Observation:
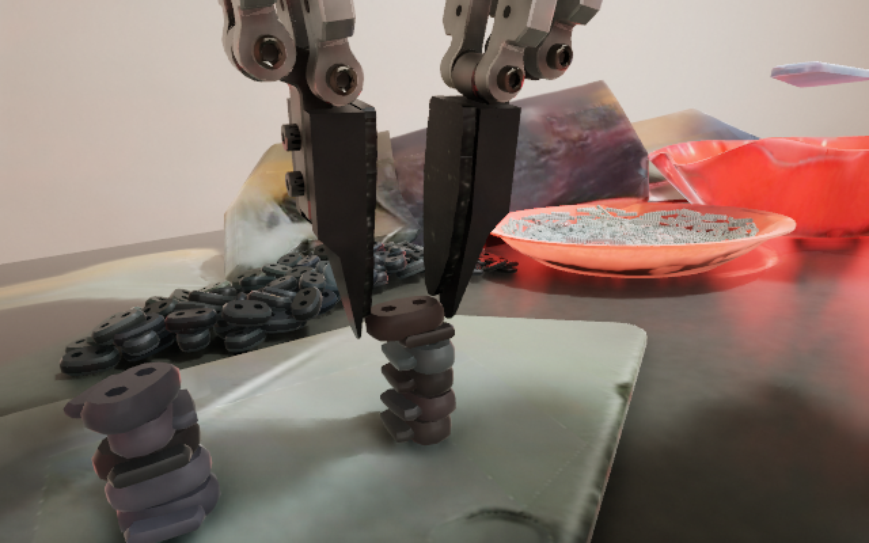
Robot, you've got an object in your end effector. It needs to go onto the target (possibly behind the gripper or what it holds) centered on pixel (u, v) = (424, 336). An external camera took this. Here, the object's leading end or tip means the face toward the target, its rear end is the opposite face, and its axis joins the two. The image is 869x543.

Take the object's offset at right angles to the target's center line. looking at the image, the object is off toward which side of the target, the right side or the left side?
the left side
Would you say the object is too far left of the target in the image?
Yes
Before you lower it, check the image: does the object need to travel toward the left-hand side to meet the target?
No
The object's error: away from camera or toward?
Toward the camera.
